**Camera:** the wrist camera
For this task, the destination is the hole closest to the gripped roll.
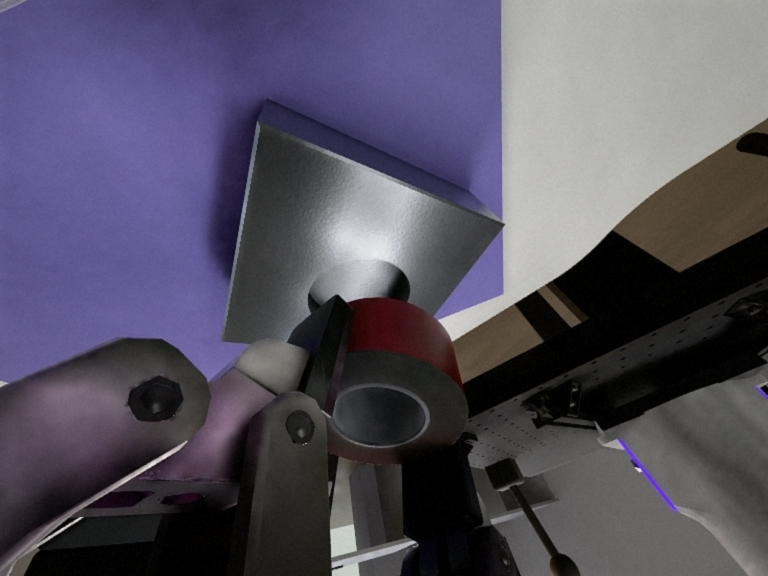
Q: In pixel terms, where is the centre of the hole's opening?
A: (360, 299)
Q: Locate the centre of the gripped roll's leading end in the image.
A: (381, 356)
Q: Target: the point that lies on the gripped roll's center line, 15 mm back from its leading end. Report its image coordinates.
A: (378, 390)
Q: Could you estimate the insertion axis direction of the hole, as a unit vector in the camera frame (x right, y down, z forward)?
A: [-0.23, -0.66, 0.71]
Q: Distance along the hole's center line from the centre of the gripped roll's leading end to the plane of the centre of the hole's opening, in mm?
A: 43 mm
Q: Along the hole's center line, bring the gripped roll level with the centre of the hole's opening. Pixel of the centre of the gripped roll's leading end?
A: (361, 280)
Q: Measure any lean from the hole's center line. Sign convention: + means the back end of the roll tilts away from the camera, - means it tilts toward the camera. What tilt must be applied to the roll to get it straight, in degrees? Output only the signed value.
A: +15
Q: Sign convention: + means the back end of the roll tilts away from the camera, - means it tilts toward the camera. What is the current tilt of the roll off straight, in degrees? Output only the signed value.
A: -15
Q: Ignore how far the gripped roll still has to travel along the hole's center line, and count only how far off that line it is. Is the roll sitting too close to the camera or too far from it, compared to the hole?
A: Too close
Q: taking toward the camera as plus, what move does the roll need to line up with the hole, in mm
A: -12 mm
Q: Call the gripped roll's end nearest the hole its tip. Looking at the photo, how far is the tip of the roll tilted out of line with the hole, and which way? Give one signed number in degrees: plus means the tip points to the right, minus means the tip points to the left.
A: 14°
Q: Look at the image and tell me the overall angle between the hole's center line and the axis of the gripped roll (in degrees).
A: 20
